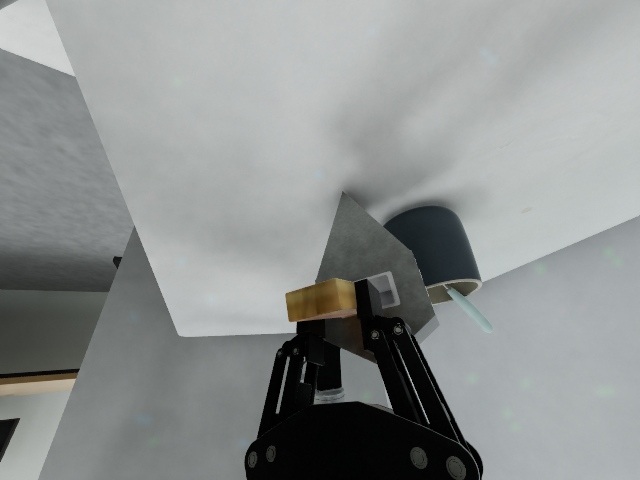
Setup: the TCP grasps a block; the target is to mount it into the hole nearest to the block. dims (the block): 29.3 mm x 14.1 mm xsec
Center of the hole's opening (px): (365, 294)
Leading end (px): (356, 302)
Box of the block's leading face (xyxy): [335, 286, 380, 317]
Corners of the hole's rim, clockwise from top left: (340, 287), (387, 274), (395, 302), (344, 315)
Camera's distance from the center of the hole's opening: 16.7 cm
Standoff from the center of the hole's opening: 3.4 mm
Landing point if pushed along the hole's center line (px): (358, 303)
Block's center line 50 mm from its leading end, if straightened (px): (323, 280)
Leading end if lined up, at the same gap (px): (364, 293)
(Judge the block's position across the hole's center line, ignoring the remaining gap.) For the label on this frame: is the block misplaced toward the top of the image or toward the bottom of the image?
Bottom
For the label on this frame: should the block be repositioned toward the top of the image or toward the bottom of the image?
Top
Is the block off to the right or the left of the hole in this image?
The left
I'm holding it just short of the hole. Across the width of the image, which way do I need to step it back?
To the right.
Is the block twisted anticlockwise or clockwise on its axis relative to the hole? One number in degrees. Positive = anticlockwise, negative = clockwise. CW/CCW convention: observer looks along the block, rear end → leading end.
-1
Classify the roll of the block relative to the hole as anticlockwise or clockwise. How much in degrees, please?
Clockwise, 1°
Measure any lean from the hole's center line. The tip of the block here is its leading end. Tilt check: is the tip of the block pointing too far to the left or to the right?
right
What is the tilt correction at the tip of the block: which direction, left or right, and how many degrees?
Left, 3°
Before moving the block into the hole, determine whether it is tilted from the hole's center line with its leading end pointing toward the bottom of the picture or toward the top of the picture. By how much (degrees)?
Up, 11°
